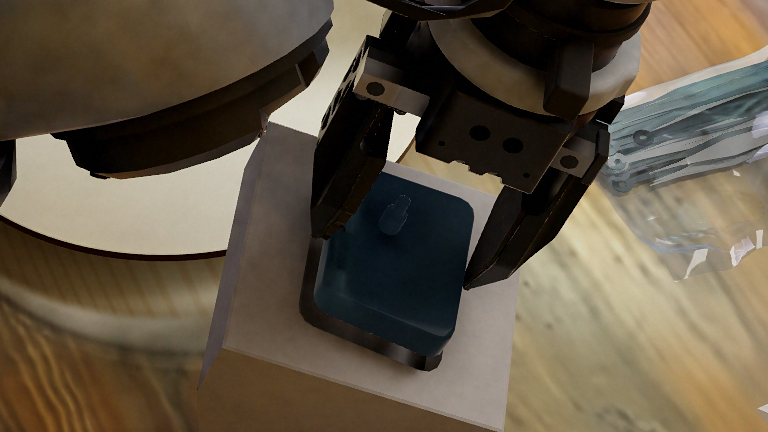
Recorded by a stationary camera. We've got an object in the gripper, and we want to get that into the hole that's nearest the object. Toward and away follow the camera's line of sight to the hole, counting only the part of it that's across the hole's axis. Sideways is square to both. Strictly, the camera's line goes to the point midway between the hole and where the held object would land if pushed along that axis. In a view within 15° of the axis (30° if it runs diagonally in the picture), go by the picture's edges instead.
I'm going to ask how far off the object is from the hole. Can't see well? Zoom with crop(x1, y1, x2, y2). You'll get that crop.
crop(180, 32, 580, 432)
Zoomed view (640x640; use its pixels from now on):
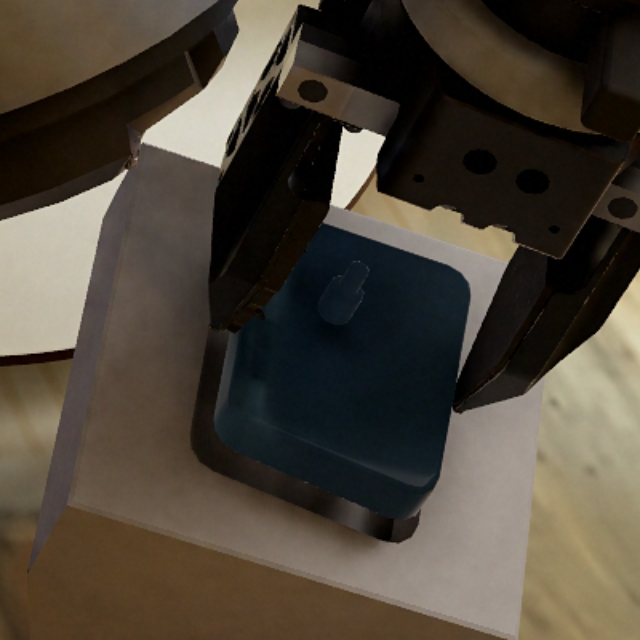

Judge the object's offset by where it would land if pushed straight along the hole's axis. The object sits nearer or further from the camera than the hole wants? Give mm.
Nearer, 3.2 mm.

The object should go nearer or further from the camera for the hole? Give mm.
Further, 3.2 mm.
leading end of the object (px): (335, 377)
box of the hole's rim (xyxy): [190, 229, 452, 537]
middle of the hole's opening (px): (323, 384)
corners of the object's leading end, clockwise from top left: (248, 229), (456, 301), (425, 529), (204, 456)
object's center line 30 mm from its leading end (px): (389, 291)

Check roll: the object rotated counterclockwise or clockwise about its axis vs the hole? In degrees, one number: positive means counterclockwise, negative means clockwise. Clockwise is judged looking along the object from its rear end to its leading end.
-1
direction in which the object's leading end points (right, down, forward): [-0.35, 0.58, 0.74]
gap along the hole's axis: 7.9 mm

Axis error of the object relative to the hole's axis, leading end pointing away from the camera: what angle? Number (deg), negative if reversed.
-3

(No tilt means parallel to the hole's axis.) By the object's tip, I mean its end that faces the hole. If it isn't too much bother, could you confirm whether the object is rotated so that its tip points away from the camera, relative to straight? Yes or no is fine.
No

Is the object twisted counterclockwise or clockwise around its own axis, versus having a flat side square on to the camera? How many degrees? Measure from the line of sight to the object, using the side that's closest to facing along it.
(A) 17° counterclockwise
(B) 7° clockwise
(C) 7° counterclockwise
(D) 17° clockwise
A
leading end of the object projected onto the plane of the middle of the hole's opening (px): (321, 397)
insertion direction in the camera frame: [-0.34, 0.54, 0.77]
